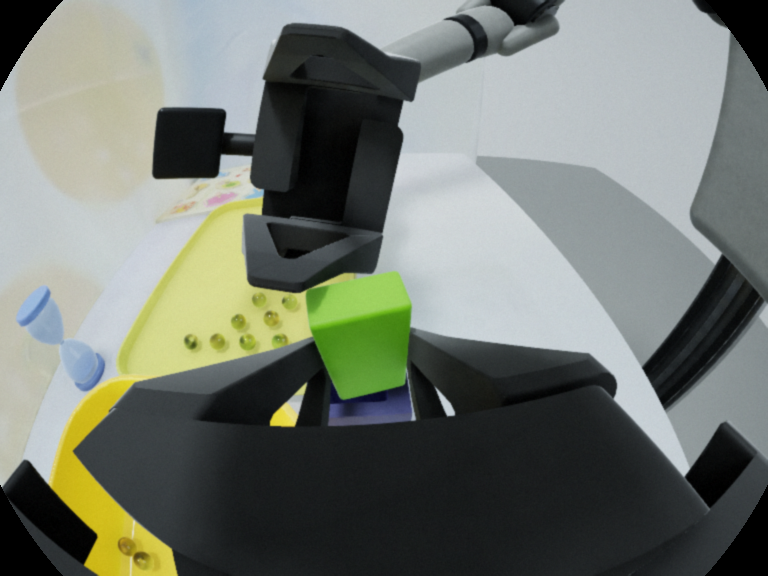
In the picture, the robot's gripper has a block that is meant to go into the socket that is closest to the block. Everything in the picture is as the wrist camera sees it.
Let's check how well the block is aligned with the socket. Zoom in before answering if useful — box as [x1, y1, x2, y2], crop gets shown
[270, 240, 480, 450]
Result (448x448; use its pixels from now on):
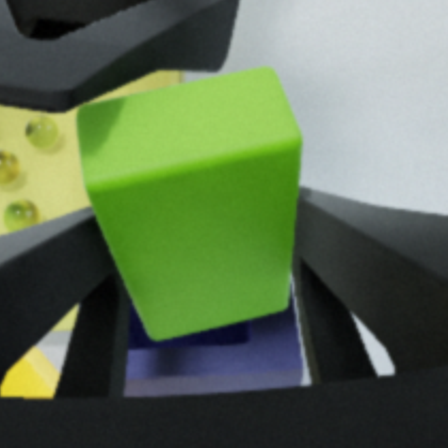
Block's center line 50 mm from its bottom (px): [189, 156]
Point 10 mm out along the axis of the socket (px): [174, 291]
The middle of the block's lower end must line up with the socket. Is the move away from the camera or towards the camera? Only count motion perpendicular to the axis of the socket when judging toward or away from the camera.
Away
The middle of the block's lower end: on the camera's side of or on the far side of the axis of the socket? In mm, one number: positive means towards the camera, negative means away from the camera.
+2.5
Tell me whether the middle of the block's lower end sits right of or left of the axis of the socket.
Right
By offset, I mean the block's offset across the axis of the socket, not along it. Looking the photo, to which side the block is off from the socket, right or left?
Right
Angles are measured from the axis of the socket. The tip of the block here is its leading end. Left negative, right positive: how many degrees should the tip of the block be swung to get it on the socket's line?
-1.6°
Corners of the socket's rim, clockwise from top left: [112, 285], [247, 278], [253, 343], [108, 350]
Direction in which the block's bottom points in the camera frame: [0.02, 0.65, 0.76]
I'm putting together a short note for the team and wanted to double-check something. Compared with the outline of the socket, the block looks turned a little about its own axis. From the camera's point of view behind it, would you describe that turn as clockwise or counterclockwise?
Counterclockwise
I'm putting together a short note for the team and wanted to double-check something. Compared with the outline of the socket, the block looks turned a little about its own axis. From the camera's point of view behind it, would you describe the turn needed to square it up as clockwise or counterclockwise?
Clockwise
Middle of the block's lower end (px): [212, 297]
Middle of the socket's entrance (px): [179, 314]
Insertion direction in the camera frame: [0.02, 0.74, 0.67]
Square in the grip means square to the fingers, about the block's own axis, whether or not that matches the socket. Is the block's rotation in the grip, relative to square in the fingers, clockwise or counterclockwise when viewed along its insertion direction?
Counterclockwise
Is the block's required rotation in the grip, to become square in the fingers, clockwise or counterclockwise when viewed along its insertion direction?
Clockwise
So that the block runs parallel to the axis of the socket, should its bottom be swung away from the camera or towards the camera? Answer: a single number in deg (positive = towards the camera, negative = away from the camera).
+7.1
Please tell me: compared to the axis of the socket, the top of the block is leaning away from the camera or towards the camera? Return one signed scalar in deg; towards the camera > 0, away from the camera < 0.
+7.1
